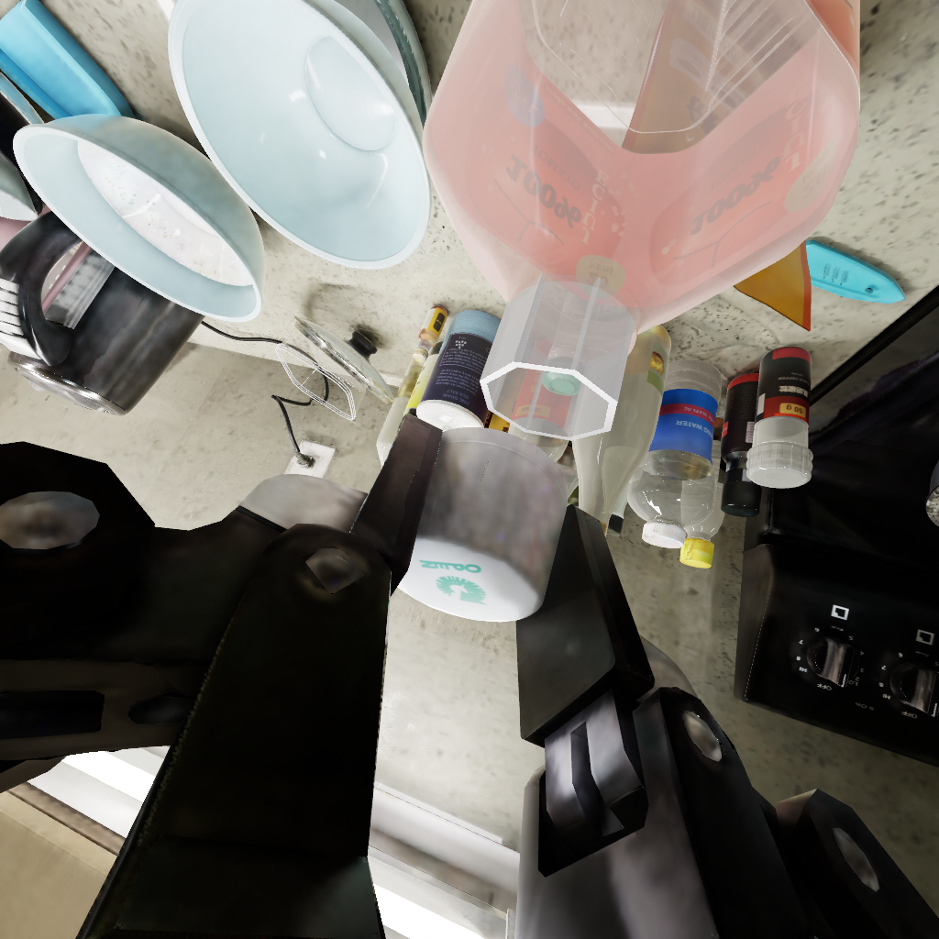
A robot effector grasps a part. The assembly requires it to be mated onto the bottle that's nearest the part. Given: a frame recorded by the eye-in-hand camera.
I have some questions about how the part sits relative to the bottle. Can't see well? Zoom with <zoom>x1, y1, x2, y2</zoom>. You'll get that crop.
<zoom>310, 340, 710, 740</zoom>
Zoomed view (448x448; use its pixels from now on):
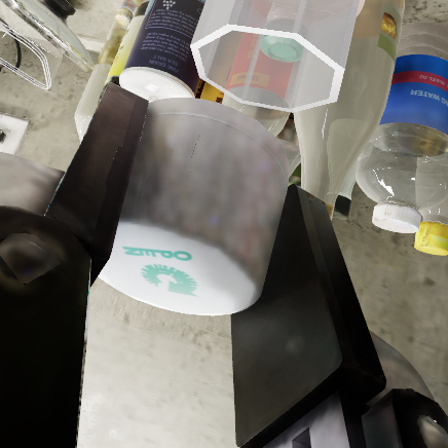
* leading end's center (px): (199,161)
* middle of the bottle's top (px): (264,73)
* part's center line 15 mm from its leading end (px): (180,229)
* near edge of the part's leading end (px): (214,99)
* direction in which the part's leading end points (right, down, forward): [0.25, -0.73, 0.64]
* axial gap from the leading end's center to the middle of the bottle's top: 15.2 mm
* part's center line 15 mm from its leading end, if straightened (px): (175,239)
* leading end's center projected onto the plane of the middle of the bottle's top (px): (221,92)
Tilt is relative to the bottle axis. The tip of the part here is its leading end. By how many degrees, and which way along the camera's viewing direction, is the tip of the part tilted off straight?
20.7° away from the camera
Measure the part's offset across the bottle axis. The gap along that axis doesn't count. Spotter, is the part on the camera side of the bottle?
No
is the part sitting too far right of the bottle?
no
